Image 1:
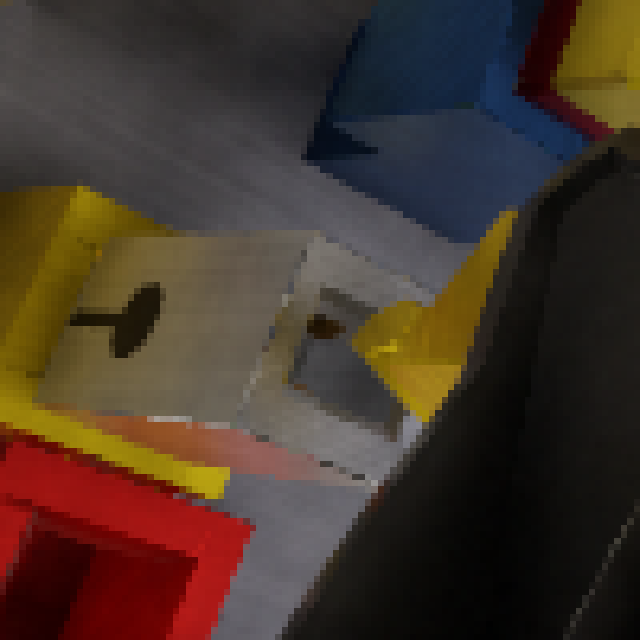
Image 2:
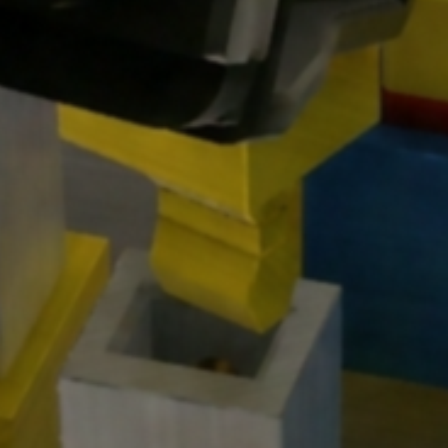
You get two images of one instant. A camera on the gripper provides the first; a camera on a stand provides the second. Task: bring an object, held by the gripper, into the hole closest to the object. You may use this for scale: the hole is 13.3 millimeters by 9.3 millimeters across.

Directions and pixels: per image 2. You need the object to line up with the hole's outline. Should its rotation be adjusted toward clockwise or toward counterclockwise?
It should be adjusted toward counterclockwise.

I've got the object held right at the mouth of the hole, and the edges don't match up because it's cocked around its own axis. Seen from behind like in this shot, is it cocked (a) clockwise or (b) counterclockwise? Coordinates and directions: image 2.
a

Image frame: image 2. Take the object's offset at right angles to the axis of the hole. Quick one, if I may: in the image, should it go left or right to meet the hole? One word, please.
left

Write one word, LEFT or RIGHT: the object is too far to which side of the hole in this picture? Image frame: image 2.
RIGHT

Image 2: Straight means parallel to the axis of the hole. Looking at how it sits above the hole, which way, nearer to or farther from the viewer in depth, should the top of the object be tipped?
Toward the viewer

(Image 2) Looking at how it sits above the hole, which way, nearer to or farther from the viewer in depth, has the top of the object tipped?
Away from the viewer
